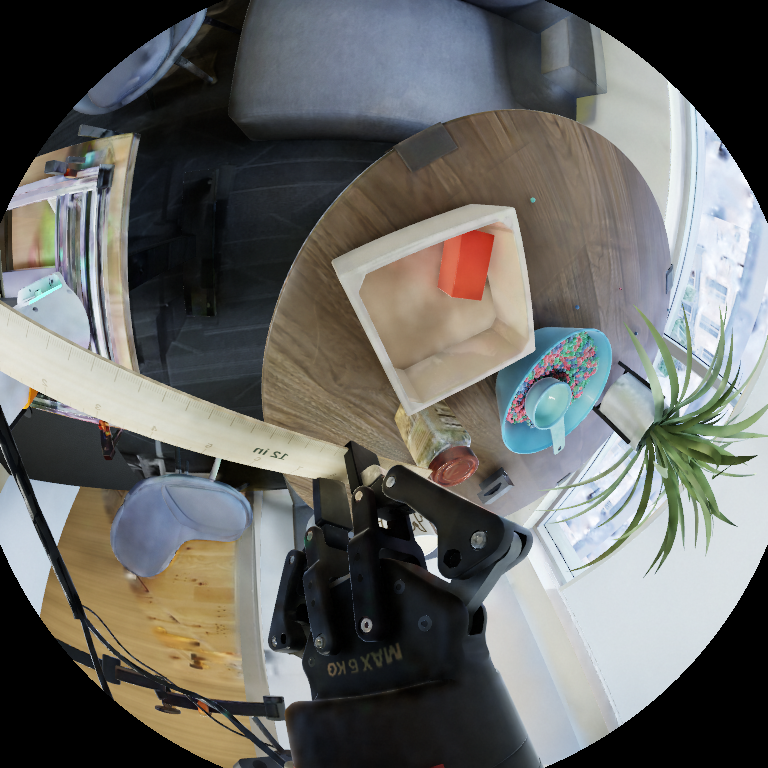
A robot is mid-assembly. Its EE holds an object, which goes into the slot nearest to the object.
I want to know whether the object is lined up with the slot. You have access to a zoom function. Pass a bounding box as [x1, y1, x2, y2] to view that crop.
[400, 420, 540, 560]
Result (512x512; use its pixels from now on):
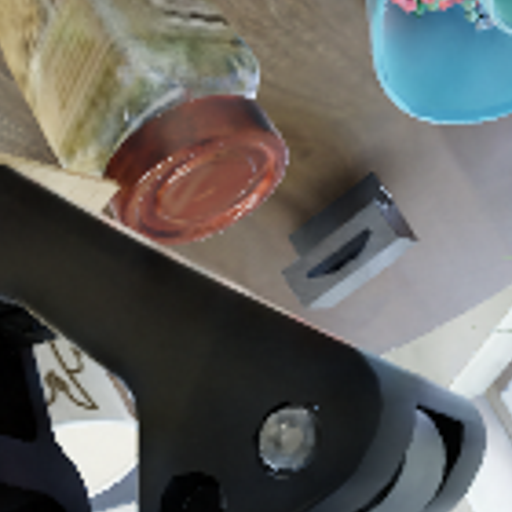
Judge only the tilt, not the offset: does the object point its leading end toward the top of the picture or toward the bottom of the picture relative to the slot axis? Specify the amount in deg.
Hard to tell from this view: somewhere between 29° up and 18° down. A closer look or another angle would help.
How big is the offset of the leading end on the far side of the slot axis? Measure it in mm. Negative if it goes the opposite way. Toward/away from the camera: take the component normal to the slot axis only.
-1.9
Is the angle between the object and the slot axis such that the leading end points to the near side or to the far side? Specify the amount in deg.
Can't tell exactly from this view: probably between 11° to the near side and 35° to the far side. A closer look or another angle would help.
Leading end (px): (70, 225)
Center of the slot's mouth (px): (341, 257)
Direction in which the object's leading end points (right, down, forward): [0.59, 0.35, 0.73]
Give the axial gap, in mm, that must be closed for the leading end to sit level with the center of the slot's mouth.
Unclear at this size: roughly 207 to 255 mm. A closer look would settle it.
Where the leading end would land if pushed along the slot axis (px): (345, 258)
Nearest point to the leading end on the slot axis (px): (63, 223)
